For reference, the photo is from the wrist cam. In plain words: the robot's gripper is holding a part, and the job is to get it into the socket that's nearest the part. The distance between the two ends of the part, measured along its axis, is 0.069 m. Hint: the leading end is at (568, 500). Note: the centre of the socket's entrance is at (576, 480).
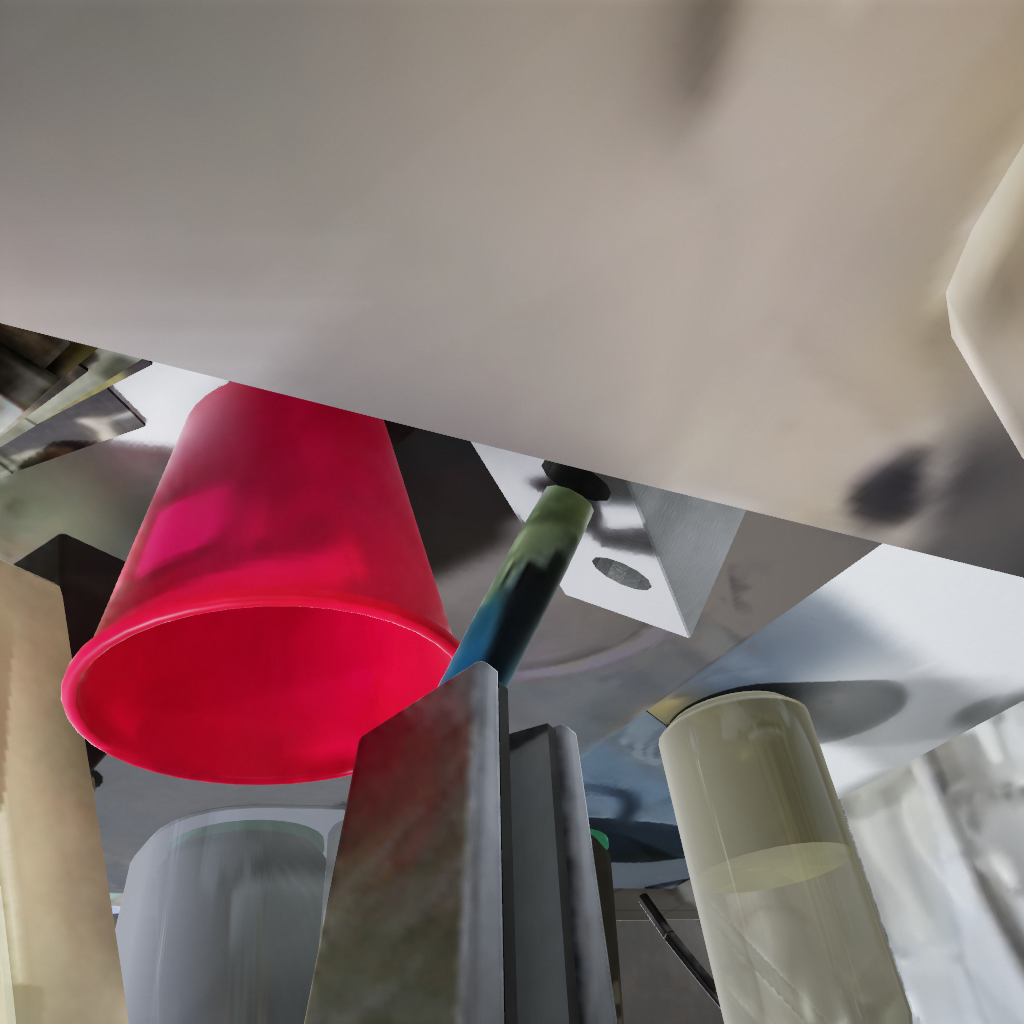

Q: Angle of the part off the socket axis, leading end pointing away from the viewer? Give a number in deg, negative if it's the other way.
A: 4
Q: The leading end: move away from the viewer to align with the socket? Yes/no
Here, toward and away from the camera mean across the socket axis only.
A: No
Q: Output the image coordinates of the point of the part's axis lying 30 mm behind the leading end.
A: (492, 647)
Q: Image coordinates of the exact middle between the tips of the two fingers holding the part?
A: (467, 739)
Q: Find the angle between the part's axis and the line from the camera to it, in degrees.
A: 65°
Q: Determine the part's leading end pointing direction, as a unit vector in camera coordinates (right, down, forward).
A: [0.44, -0.81, 0.39]
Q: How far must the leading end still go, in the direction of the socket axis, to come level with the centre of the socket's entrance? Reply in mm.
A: 1.5 mm
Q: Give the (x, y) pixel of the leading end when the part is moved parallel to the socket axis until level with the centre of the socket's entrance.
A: (572, 493)
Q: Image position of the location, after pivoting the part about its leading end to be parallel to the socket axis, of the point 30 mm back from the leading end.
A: (491, 650)
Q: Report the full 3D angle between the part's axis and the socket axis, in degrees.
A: 4°
